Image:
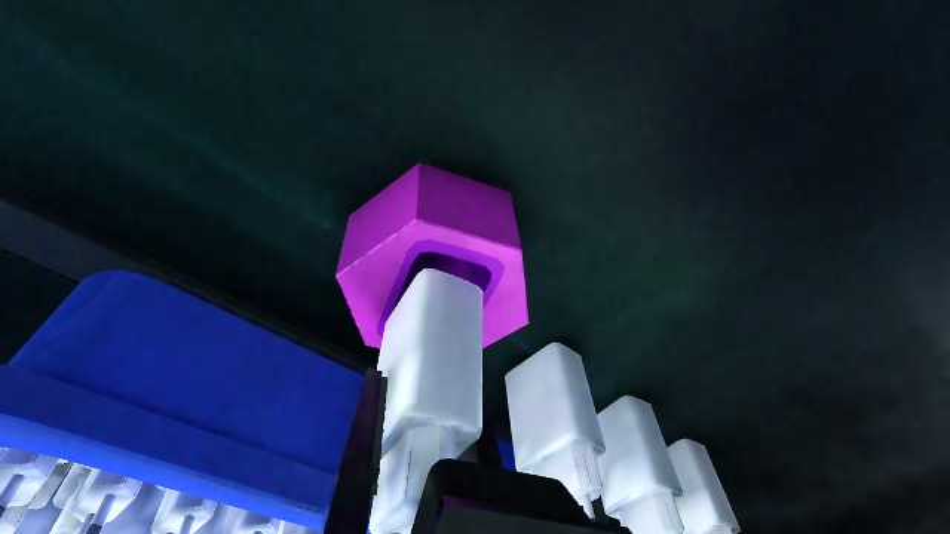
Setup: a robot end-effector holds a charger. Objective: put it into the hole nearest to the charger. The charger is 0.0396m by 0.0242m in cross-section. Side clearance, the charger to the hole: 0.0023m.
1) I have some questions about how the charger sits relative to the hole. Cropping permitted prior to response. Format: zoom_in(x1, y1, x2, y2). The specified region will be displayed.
zoom_in(190, 114, 610, 534)
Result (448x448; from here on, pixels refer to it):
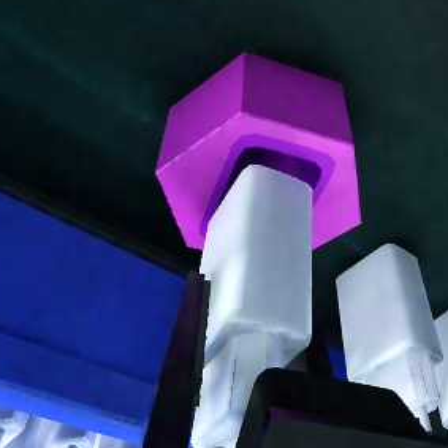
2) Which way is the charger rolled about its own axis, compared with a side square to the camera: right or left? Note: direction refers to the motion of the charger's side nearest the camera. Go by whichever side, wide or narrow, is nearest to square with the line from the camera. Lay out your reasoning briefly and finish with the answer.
Across its leading end, its midline runs from (225, 195) to (289, 219)
Square to the camera, that would run from (222, 204) to (293, 211)
So it's rolled about 21° right
So: right
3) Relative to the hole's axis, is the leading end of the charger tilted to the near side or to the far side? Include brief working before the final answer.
Leading end at (258, 207)
50 mm back along its center line: (243, 345)
If it were straight, that would be at (256, 340)
The difference has a component of 5.5 px to the far side
At about 2.01 px/mm, that's 5.5 / 2.01 = 2.7 mm
Its back end leans asin(2.7 / 50) = 3° that way, so its leading end points to the near side
So: near side
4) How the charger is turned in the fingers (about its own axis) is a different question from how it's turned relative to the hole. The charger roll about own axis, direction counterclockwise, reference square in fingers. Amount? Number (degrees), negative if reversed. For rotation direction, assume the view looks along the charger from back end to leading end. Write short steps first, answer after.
Across its leading end, its midline runs from (225, 195) to (289, 219)
Square in the fingers, that would run from (223, 198) to (291, 216)
So it's rolled about 8° clockwise
So: -8
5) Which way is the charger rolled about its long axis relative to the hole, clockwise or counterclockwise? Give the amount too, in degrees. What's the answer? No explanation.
6° clockwise
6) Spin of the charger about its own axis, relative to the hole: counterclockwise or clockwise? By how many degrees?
6° clockwise
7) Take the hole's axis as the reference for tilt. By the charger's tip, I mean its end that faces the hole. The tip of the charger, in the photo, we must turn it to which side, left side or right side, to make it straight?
left
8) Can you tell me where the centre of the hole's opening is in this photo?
(264, 200)
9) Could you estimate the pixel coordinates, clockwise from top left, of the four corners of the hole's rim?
(244, 141), (327, 165), (280, 248), (206, 232)
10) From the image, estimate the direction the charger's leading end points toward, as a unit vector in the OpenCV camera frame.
[0.02, -0.69, 0.72]
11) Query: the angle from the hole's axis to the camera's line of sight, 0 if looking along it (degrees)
45
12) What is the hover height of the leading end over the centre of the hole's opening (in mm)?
3.6
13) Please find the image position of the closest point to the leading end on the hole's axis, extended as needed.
(264, 207)
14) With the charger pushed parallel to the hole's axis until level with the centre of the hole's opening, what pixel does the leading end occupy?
(258, 200)
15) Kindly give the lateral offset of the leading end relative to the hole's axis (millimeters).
2.0
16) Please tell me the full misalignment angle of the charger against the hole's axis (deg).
5
